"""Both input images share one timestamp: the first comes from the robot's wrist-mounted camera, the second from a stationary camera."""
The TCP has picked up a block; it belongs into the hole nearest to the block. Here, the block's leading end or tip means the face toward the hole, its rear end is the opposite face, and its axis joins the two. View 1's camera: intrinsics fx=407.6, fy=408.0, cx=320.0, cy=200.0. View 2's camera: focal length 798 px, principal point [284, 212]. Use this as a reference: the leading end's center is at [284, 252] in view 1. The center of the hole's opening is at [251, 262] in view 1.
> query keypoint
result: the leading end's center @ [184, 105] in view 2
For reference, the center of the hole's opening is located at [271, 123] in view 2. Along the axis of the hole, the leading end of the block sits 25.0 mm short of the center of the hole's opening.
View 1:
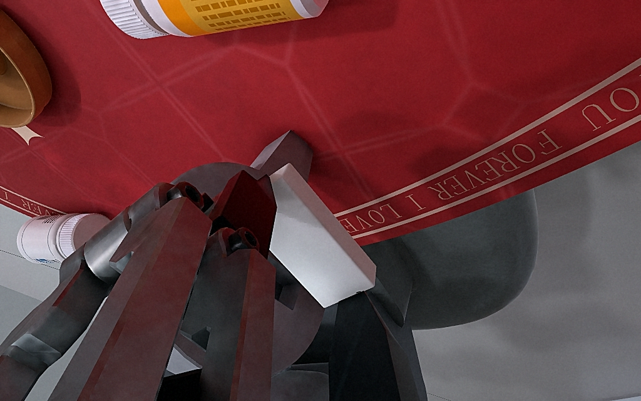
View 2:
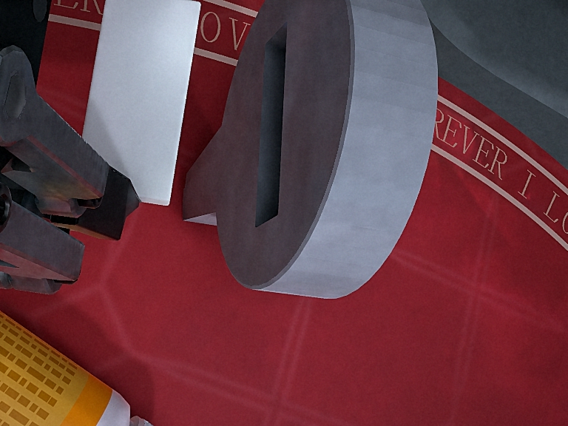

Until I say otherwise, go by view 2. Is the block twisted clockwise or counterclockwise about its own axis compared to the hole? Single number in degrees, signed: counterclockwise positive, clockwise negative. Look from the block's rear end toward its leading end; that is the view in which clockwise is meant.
-11

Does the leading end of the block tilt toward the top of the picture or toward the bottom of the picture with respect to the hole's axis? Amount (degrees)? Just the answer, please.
2° up

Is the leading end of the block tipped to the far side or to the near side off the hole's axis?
Near side

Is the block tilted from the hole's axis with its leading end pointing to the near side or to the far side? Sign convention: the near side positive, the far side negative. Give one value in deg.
14

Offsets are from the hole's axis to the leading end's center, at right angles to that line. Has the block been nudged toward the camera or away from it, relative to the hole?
Toward it
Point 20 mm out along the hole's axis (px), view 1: [282, 249]
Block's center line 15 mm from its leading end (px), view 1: [316, 235]
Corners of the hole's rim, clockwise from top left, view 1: [205, 209], [302, 280], [293, 311], [187, 239]
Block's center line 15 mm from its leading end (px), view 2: [124, 94]
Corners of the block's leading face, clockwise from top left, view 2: [201, 1], [169, 201], [168, 206], [199, 16]
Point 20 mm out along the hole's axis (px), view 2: [199, 108]
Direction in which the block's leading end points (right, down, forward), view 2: [0.98, 0.16, 0.14]
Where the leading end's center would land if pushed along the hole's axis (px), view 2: [277, 124]
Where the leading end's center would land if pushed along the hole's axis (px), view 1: [244, 268]

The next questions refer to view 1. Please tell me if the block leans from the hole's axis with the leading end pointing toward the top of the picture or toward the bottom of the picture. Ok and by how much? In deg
6° down
